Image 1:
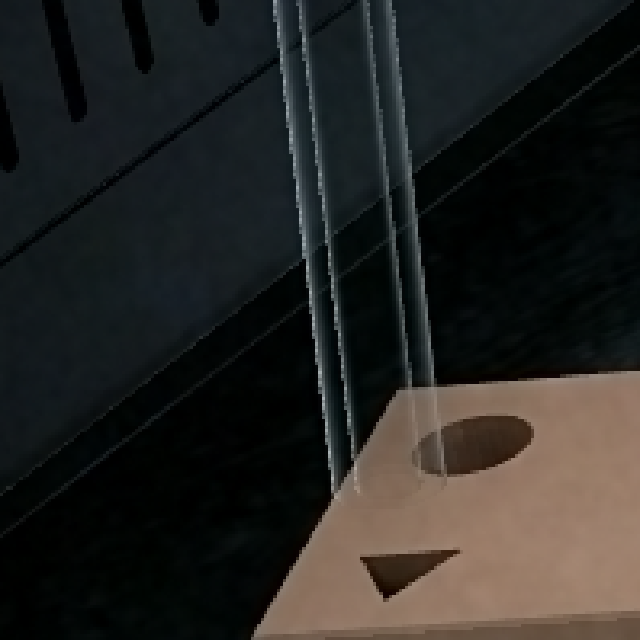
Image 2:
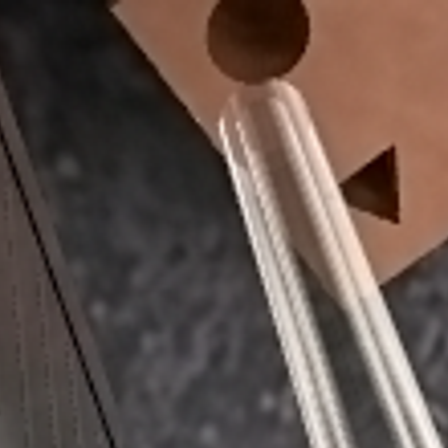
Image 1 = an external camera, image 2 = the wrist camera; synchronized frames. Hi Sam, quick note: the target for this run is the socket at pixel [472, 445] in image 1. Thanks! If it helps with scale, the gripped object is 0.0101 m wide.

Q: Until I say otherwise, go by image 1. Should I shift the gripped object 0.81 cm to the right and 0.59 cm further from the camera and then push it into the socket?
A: Not yet. Tilt the gripped object's back end 7 degrees to the left and 2 degrees nearer to the camera, pivoting on its leading end. Then make that move, and slide it straight in.

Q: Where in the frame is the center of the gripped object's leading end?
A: (389, 486)

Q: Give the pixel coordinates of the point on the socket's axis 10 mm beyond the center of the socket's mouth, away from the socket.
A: (447, 347)

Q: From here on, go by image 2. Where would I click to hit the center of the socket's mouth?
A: (257, 33)

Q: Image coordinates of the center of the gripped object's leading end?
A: (264, 125)

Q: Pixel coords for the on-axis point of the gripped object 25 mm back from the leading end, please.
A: (287, 191)

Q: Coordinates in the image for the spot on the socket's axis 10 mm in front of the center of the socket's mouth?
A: (263, 69)

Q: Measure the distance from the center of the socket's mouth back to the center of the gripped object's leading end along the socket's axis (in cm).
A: 0.08 cm

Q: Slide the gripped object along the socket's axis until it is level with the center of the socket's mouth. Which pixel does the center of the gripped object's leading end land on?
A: (264, 122)

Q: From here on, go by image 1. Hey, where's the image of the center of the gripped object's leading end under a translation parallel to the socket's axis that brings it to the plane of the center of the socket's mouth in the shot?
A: (391, 494)

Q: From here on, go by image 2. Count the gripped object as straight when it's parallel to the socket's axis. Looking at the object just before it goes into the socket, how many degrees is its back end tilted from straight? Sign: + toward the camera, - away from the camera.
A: +7°

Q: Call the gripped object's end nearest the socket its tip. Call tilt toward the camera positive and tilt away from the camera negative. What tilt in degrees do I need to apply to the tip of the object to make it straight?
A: +7°
